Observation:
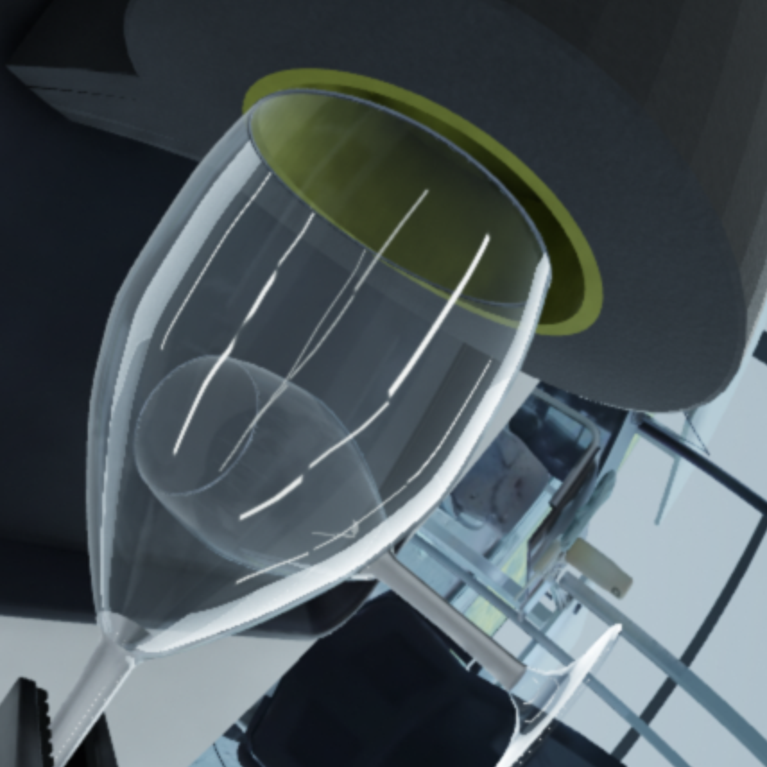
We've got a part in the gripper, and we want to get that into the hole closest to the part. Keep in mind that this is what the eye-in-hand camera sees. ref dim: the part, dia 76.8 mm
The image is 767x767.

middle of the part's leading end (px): [397, 203]
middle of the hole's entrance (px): [417, 212]
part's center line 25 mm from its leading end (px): [341, 295]
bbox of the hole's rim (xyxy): [259, 84, 584, 324]
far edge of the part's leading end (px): [371, 249]
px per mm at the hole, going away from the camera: 1.8
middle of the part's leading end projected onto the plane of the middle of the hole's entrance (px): [399, 198]
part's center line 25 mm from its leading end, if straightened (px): [339, 295]

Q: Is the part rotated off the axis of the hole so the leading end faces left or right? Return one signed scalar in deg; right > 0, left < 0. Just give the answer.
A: -1

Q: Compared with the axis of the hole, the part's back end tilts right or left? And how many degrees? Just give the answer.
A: 1° right

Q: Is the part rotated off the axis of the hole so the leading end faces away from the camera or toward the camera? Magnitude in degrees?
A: 0°

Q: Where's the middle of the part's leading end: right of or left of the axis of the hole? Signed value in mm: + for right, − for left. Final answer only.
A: -5

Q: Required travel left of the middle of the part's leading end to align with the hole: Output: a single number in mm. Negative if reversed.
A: -5
